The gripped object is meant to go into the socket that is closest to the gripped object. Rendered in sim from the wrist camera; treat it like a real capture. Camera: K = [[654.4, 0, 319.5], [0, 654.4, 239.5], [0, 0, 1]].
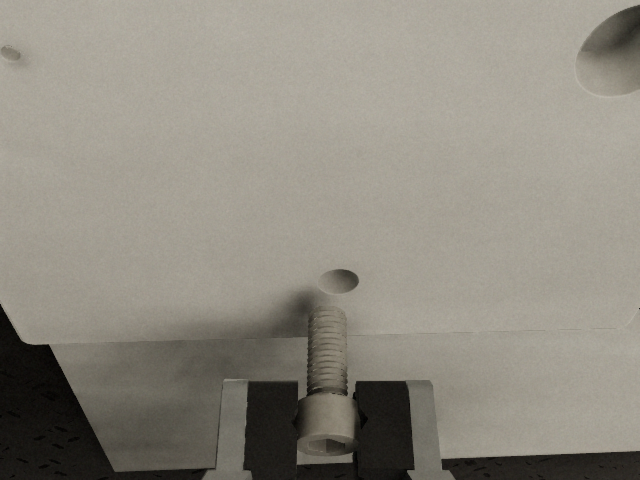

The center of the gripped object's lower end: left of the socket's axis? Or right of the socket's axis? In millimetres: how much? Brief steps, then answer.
Leading end at [327, 315], socket at [338, 282]
Gap along the axis ≈ 8.5 mm
Pushed straight in, it lands at [325, 283]
Its miss has a component of 13.1 px left
Scale that way ≈ 4.49 px/mm
Offset = 13.1 / 4.49 = 2.9 mm
=> left, 2.9 mm
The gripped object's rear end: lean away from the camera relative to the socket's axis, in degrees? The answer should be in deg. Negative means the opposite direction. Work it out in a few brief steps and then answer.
If it were straight, the gripped object would be seen about 56° from end-on
It's seen about 61° from end-on
Its rear end leans 61 - 56 = 5° away from the camera, so its leading end points toward the camera
=> 5
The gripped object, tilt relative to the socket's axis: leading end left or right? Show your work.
Leading end at [327, 315]
20 mm back along its center line: [327, 404]
If it were straight, that would be at [333, 400]
The difference has a component of 7.1 px left
At about 5.12 px/mm, that's 7.1 / 5.12 = 1.4 mm
Its rear end leans asin(1.4 / 20) = 4° that way, so its leading end points right
=> right
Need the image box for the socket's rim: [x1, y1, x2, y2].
[318, 270, 358, 294]
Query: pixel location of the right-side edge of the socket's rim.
[358, 280]
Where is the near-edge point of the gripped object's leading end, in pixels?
[326, 305]
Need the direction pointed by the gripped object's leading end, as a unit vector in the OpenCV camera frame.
[0.01, -0.81, 0.59]
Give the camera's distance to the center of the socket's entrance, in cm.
14.6 cm
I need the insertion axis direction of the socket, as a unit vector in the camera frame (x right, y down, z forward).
[-0.05, -0.75, 0.65]
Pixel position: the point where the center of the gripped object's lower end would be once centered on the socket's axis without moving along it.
[341, 314]
